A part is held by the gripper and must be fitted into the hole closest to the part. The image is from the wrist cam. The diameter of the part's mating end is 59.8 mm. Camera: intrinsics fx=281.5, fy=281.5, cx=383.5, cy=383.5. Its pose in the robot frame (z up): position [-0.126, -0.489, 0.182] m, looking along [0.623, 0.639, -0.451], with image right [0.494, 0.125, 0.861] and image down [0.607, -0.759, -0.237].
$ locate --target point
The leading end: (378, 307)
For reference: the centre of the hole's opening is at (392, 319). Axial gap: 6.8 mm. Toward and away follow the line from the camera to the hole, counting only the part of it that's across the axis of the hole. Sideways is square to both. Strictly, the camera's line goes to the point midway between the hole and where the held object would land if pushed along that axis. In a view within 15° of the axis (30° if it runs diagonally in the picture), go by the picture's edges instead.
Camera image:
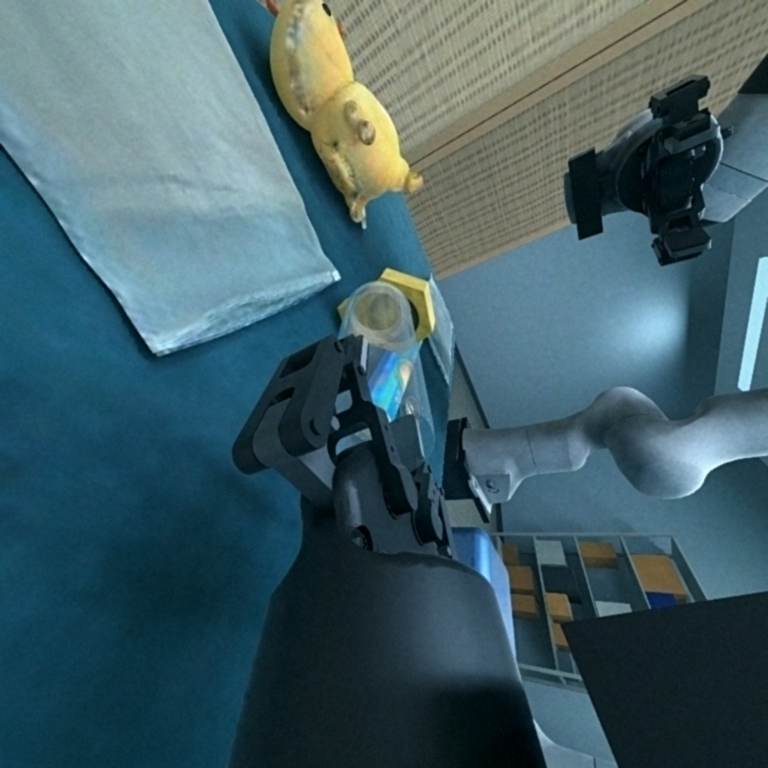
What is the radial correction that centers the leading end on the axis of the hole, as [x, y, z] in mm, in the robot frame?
[19.4, -4.5, 5.8]

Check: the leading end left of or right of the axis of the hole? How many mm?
Left, 19.6 mm

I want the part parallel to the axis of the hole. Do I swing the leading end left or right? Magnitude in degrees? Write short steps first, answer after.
Leading end at (378, 307)
50 mm back along its center line: (377, 328)
If it were straight, that would be at (364, 328)
The difference has a component of 11.1 px right
At about 1.07 px/mm, that's 11.1 / 1.07 = 10.4 mm
Its back end leans asin(10.4 / 50) = 12° that way, so its leading end points left
Final answer: Right, 12°

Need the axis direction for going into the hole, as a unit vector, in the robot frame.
[0.23, 0.97, 0.00]

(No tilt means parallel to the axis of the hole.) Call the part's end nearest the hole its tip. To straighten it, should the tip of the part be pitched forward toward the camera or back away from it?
The tip should be pitched forward toward the camera.

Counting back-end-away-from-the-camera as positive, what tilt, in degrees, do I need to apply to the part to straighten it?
7 degrees

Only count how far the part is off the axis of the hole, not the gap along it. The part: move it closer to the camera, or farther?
Farther

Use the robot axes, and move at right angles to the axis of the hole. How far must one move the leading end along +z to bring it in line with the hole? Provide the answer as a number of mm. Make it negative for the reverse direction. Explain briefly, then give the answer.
Move right ≈ 19.6 mm, along [0.80, -0.19, 0.58]
Move farther from the camera ≈ 6.8 mm, along [0.56, -0.13, -0.82]
z: 19.6 × 0.58 + 6.8 × -0.82 = 5.8 mm
Final answer: 5.8

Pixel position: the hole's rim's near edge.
(405, 296)

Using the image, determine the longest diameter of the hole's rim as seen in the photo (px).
54 px

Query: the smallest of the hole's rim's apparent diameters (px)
48 px

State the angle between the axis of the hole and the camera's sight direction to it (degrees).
28°

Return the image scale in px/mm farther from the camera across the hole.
0.8

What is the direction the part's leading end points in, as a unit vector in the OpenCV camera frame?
[-0.01, -0.61, 0.79]

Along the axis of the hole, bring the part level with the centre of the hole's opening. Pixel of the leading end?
(379, 305)
